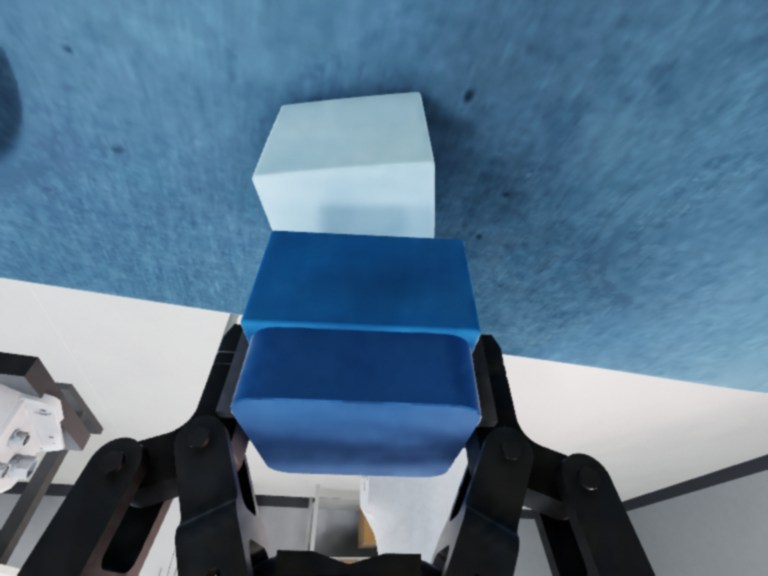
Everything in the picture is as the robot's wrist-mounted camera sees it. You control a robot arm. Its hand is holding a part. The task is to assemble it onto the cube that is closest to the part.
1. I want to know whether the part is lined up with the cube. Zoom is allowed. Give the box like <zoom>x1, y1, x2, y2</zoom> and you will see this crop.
<zoom>120, 100, 550, 530</zoom>
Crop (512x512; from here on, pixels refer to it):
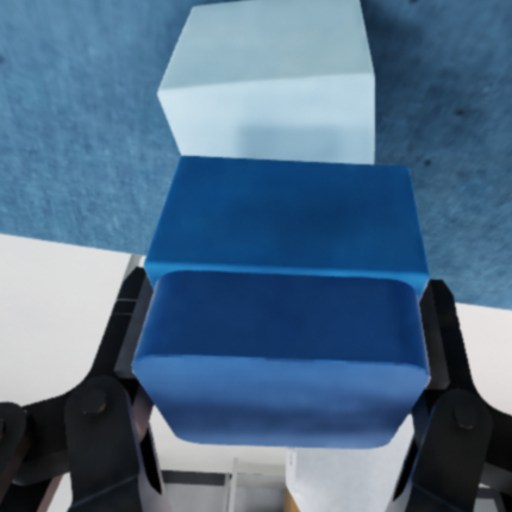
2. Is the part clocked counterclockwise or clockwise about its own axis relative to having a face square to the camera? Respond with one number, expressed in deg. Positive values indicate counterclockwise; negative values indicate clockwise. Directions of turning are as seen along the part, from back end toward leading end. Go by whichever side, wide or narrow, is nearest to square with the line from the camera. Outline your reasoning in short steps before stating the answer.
Across its leading end, its midline runs from (196,230) to (390,238)
Square to the camera, that would run from (196,228) to (389,240)
So it's rolled about 1° counterclockwise
Answer: 1
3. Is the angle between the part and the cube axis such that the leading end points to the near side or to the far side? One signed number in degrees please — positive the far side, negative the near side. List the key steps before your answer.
Leading end at (293,234)
50 mm back along its center line: (284,390)
If it were straight, that would be at (289,388)
The difference has a component of 2.1 px to the far side
At about 1.61 px/mm, that's 2.1 / 1.61 = 1.3 mm
Its back end leans asin(1.3 / 50) = 1° that way, so its leading end points to the near side
Answer: -1
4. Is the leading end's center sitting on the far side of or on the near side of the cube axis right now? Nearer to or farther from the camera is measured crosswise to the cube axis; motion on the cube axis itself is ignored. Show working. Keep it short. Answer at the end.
Leading end at (293,234), cube at (281,173)
Gap along the axis ≈ 26.1 mm
Pushed straight on, it lands at (295,180)
Its miss has a component of 5.9 px to the far side
Scale that way ≈ 2.1 px/mm
Offset = 5.9 / 2.1 = 2.8 mm
Answer: far side
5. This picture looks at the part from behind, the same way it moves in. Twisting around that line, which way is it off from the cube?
Clockwise.
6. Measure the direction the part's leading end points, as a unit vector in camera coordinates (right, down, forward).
[0.02, -0.75, 0.66]
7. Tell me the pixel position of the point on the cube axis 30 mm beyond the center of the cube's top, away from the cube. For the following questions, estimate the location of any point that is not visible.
(278,237)
